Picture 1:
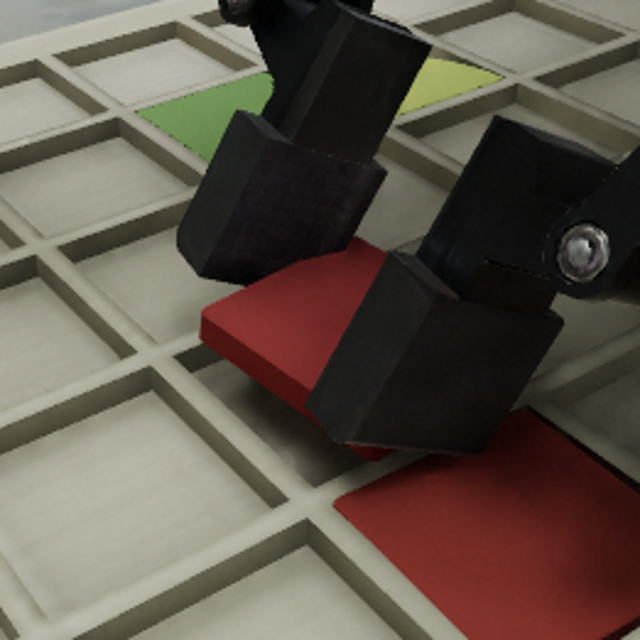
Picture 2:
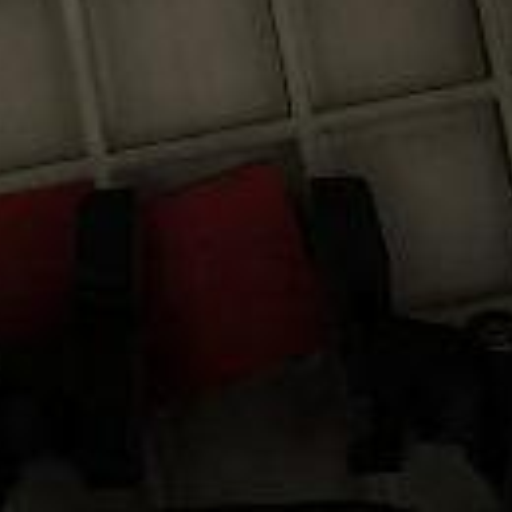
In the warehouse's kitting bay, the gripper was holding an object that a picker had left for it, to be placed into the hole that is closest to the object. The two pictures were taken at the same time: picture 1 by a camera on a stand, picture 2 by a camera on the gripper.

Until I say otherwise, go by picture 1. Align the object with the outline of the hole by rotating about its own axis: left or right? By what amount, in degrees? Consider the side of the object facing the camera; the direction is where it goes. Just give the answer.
left, 9 degrees
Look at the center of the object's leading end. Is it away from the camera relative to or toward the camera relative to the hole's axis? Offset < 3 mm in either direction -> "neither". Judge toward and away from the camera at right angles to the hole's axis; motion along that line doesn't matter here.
neither
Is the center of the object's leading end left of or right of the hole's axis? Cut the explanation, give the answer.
right
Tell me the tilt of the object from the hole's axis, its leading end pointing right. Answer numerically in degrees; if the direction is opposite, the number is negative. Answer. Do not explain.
-6
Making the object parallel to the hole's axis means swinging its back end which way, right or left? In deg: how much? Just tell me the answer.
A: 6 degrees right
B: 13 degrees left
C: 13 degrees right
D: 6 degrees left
D
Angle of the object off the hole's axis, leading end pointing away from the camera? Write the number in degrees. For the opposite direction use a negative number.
0
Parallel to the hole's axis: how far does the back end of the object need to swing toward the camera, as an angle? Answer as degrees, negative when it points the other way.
0
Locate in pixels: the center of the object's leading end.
(360, 350)
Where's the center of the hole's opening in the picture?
(335, 372)
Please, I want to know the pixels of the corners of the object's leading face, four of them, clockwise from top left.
(195, 337), (350, 259), (526, 363), (373, 464)
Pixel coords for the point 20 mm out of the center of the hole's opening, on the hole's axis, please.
(339, 219)
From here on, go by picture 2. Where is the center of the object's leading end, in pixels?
(214, 275)
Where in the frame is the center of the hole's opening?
(222, 252)
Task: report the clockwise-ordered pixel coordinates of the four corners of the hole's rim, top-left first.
(110, 174), (298, 136), (336, 332), (145, 371)
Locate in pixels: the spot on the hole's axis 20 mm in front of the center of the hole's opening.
(238, 289)
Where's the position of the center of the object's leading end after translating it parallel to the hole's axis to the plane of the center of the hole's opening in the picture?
(212, 270)
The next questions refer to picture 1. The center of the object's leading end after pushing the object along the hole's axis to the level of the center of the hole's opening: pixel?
(359, 374)
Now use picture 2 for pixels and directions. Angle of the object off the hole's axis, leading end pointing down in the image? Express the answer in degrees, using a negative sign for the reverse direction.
-5
